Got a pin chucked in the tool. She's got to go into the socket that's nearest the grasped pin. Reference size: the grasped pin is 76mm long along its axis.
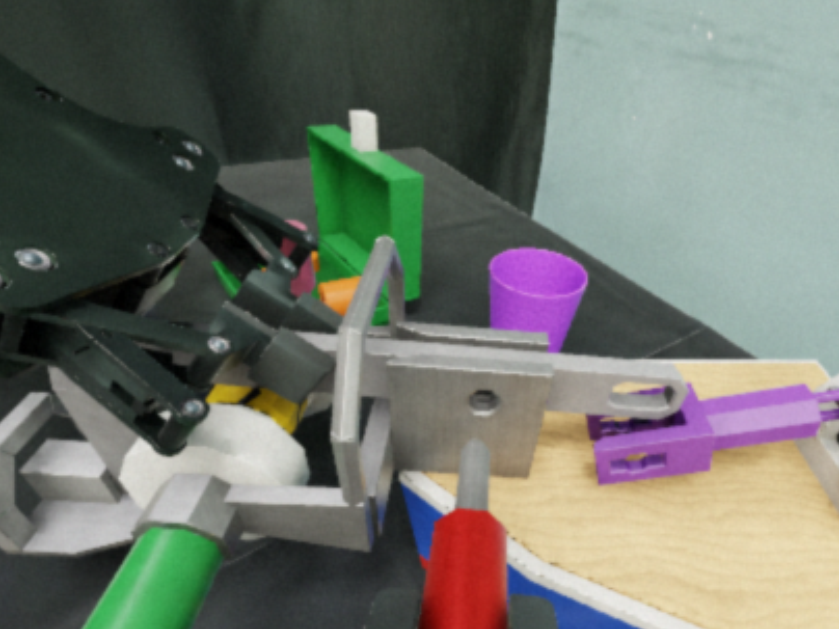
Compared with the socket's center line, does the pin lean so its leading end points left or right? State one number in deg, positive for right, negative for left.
+0.9
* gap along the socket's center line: 17 mm

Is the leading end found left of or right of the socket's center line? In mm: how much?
left, 2 mm
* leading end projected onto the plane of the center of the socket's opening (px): (477, 402)

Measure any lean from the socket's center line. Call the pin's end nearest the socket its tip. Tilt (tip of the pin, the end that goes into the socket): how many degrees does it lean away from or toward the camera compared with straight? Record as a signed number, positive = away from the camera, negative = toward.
11.9°
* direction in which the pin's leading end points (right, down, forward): [0.03, -0.51, 0.86]
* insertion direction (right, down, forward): [0.02, -0.68, 0.73]
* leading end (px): (476, 444)
